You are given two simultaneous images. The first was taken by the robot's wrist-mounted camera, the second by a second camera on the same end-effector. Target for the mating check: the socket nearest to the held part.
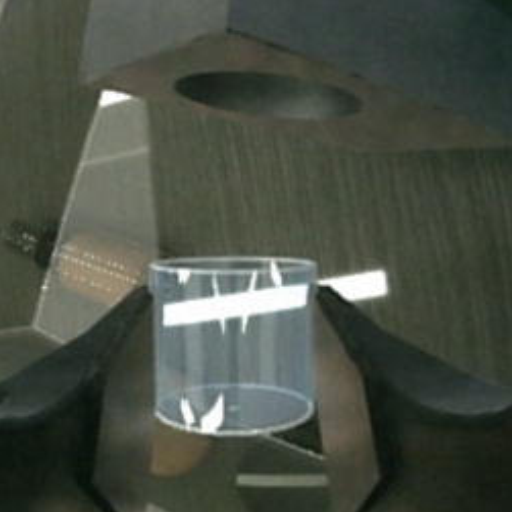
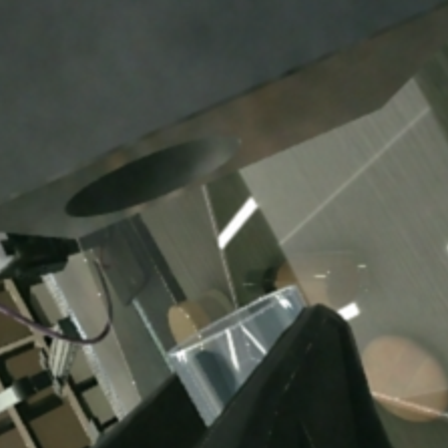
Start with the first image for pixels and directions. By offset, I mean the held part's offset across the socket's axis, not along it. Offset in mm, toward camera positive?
-10 mm

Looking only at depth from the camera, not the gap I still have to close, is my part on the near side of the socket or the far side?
It's on the far side.

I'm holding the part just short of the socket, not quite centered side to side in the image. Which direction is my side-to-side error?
Leftward.

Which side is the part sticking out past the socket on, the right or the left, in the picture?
left

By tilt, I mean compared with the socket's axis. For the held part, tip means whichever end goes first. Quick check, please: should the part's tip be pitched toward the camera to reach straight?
No

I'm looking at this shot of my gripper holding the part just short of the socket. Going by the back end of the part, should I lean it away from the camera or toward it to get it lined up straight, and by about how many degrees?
Toward the camera, 2°

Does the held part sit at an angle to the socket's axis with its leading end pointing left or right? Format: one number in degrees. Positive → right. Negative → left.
-7

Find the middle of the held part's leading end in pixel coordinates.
(232,262)

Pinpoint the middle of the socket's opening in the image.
(268,98)

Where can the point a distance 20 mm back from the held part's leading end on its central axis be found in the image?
(233,347)

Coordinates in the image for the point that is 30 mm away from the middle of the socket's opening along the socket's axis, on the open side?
(253,235)

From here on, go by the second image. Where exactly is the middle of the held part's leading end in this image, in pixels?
(230,318)

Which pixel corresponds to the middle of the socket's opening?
(154,180)

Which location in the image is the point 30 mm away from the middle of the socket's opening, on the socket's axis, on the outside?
(206,304)

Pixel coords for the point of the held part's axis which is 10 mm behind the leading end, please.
(248,351)

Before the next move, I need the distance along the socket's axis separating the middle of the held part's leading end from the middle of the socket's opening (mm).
37

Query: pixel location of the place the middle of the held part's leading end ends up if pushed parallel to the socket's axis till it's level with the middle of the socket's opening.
(175,182)

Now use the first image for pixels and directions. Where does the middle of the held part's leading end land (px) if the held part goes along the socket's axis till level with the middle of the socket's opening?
(250,106)
